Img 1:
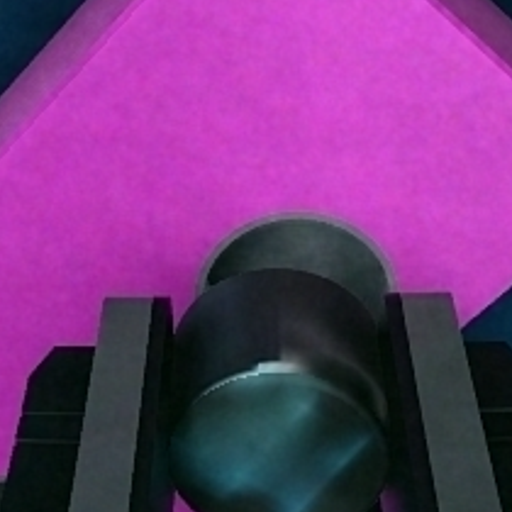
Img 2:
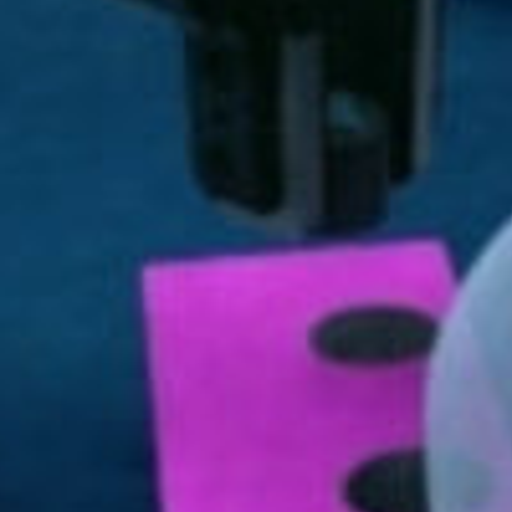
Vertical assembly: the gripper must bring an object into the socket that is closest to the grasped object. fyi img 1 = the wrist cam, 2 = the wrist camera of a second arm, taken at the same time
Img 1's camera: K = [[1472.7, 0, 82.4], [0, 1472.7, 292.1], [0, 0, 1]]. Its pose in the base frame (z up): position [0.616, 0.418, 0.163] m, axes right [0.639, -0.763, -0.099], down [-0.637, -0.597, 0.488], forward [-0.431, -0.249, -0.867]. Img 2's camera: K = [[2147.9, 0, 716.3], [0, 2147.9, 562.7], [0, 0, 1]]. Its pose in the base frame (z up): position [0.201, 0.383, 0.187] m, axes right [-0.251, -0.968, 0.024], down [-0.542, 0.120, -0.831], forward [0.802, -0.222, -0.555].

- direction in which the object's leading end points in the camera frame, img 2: [-0.09, 0.81, 0.58]
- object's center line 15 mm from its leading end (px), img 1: (278, 443)
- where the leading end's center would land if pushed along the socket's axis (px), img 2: (335, 329)
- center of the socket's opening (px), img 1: (295, 302)
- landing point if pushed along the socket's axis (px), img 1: (272, 251)
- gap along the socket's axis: 24.0 mm
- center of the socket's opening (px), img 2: (375, 334)
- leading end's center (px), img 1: (275, 354)
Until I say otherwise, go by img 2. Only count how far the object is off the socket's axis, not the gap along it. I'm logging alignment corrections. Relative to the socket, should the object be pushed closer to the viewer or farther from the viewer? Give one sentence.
It should be pushed closer to the viewer.
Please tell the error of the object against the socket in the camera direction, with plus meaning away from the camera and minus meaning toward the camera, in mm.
+2.7 mm
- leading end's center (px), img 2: (325, 209)
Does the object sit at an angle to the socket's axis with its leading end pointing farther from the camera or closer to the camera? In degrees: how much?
farther, 3 degrees
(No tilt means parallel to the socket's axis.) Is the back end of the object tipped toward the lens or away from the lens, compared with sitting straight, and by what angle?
Toward the lens, 3°
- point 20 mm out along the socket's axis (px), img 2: (368, 233)
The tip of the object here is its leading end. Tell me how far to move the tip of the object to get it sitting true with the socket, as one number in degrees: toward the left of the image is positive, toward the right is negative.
-3°
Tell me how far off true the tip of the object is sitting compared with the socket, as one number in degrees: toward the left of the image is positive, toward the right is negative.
3°
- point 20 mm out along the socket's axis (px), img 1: (300, 390)
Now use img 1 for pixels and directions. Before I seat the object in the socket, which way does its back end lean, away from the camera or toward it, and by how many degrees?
Away from the camera, by 4 degrees.
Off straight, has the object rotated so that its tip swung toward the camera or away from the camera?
Toward the camera
